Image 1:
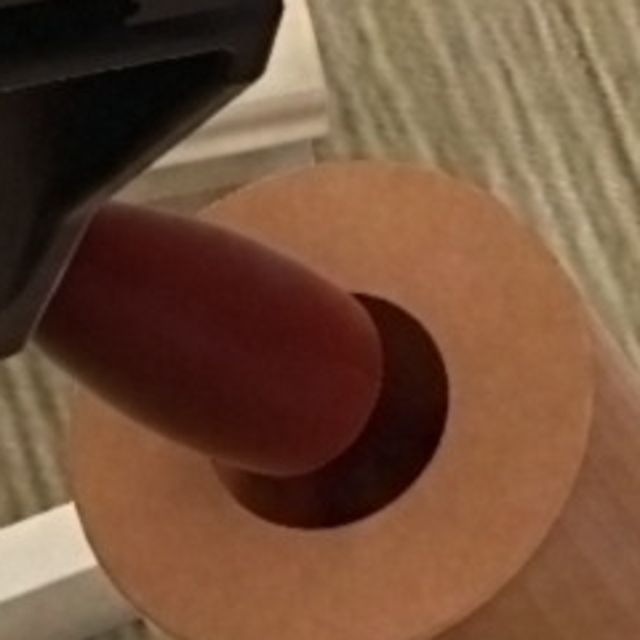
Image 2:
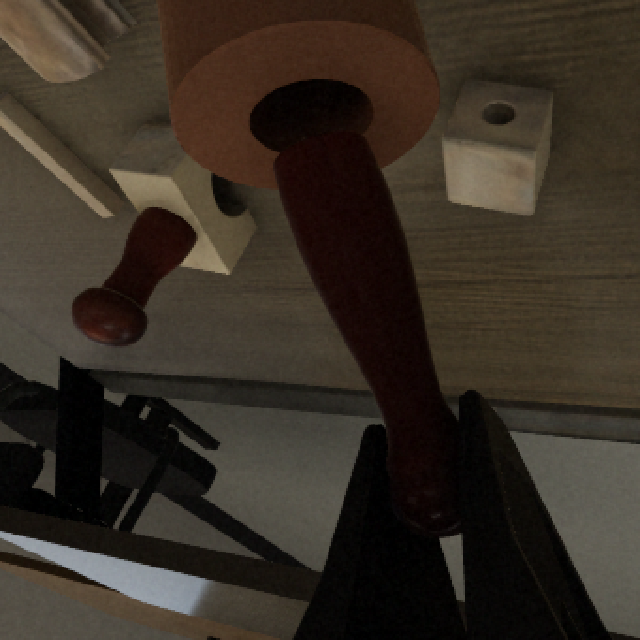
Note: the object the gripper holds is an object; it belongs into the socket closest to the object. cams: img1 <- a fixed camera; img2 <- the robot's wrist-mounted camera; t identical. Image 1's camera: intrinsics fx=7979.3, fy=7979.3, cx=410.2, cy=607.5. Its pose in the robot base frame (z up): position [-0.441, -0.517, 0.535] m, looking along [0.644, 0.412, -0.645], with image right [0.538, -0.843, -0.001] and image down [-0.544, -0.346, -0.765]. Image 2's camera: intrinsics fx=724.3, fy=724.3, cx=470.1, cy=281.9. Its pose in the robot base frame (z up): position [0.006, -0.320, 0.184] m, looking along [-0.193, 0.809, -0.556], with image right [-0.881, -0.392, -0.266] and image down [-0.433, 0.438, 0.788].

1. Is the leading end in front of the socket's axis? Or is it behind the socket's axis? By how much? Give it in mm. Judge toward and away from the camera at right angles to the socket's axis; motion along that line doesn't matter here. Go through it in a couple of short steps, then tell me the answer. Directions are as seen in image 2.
Image 2: leading end at (319, 151), socket at (313, 120)
Image 1: leading end at (299, 380), socket at (326, 410)
Let g be the gap along the axis, d the offset away from image 2's camera, and s the offset to the right in image 2
s ≈ 0.0 mm
In image 2 it looks 5.7 mm out along the axis: 0.81 g + 0.59 d = 5.7
In image 1 it looks -0.2 mm across the axis (right is positive): -0.72 d - 0.69 s = -0.2
Solving: g = 6.8 mm, d = 0.3 mm
=> 0.3 mm behind
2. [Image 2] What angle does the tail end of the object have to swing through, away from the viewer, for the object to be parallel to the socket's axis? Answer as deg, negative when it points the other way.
-13
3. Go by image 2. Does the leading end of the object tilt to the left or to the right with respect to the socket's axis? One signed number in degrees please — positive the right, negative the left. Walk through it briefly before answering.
Leading end at (319, 151)
50 mm back along its center line: (412, 412)
If it were straight, that would be at (374, 416)
The difference has a component of 40.3 px to the right
At about 6.13 px/mm, that's 40.3 / 6.13 = 6.6 mm
Its tail end leans asin(6.6 / 50) = 8° that way, so its leading end points to the left
=> -8
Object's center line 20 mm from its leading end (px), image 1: (178, 321)
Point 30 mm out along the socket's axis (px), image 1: (220, 277)
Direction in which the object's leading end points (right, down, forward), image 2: [-0.35, -0.93, 0.13]
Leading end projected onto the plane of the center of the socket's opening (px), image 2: (313, 121)
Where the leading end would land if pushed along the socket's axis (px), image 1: (322, 409)
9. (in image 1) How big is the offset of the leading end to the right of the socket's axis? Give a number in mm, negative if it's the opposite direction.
-0.4
